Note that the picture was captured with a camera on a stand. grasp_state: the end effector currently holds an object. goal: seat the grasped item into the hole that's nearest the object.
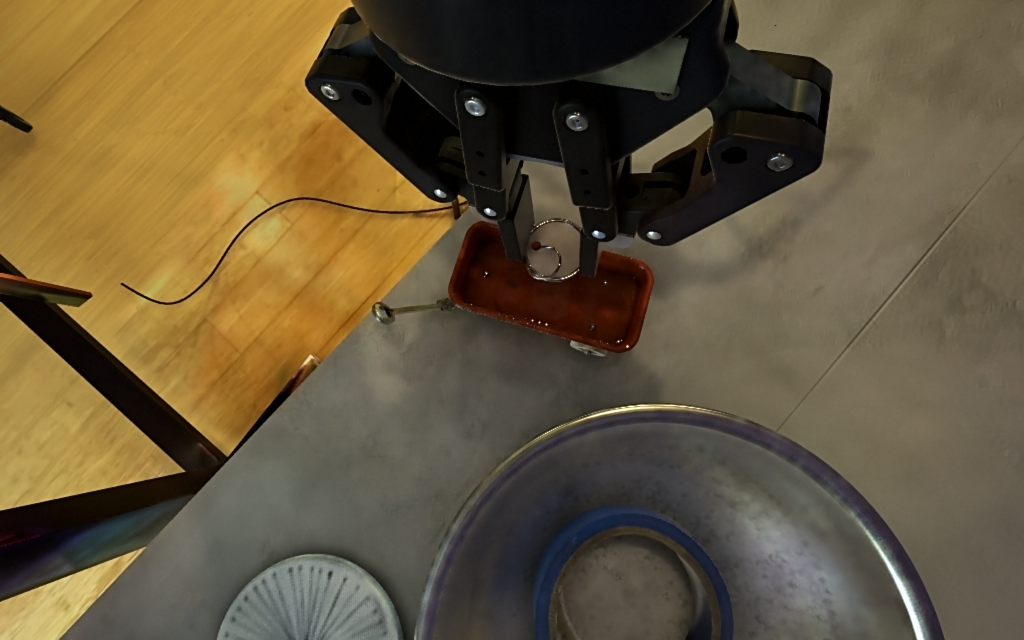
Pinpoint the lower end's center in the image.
(553, 251)
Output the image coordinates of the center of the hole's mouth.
(549, 283)
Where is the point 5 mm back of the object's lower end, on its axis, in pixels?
(553, 246)
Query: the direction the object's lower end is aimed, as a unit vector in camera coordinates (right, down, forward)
[0.12, 0.29, 0.95]
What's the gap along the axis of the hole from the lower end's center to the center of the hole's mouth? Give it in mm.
Can't tell exactly from nearly end-on: about 19 to 44 mm. A side view would settle it.
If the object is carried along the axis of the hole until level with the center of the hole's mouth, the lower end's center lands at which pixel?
(553, 268)
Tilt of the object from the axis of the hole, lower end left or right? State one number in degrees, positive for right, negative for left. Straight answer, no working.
3
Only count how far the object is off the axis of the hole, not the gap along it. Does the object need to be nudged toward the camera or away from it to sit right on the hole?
Toward it
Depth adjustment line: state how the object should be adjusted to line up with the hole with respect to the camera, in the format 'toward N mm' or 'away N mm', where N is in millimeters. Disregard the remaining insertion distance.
toward 7.9 mm
